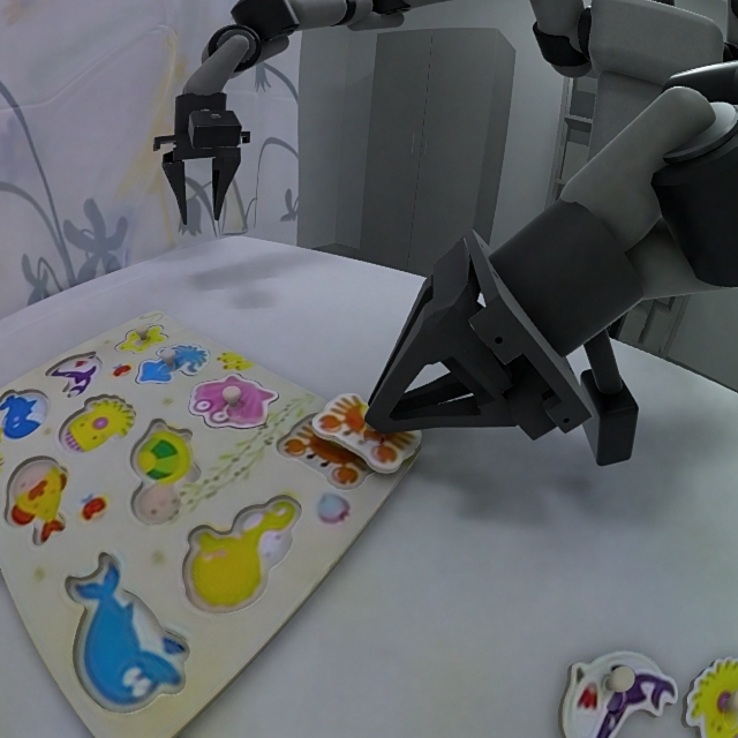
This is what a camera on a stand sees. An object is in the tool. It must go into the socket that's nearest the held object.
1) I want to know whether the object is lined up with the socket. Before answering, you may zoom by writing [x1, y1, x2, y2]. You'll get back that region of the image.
[220, 280, 550, 610]
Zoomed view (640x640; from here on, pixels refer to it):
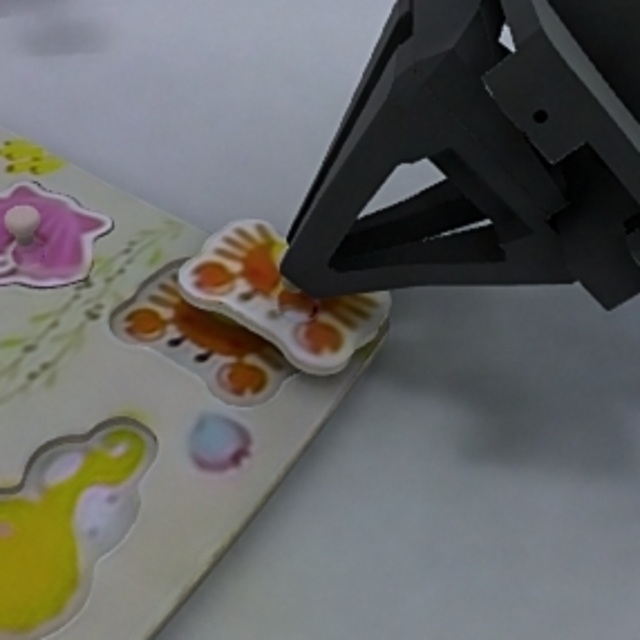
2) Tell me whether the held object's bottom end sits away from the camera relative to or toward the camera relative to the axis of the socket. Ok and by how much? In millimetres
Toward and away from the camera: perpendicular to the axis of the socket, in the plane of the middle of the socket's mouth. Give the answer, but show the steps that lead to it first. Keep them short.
Lower end at [284, 294], socket at [216, 325]
Gap along the axis ≈ 7.2 mm
Pushed straight in, it lands at [282, 312]
Its miss has a component of 17.8 px away from the camera
Scale that way ≈ 2.34 px/mm
Offset = 17.8 / 2.34 = 7.6 mm
=> Away, 7.6 mm
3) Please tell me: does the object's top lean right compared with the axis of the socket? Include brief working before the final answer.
Lower end at [284, 294]
10 mm back along its center line: [289, 270]
If it were straight, that would be at [286, 269]
The difference has a component of 3.3 px right
At about 3.5 px/mm, that's 3.3 / 3.5 = 0.9 mm
Its top leans asin(0.9 / 10) = 5° that way, so its lower end points left
=> Yes
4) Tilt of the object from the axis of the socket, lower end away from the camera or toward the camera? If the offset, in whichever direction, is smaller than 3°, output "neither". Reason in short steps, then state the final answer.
If it were straight, the object would be seen about 48° from end-on
It's seen about 46° from end-on
Its top leans 48 - 46 = 2° toward the camera, so its lower end points away from the camera
=> neither
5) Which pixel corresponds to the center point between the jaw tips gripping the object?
[299, 268]
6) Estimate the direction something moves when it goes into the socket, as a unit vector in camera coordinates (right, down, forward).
[-0.08, 0.84, 0.54]
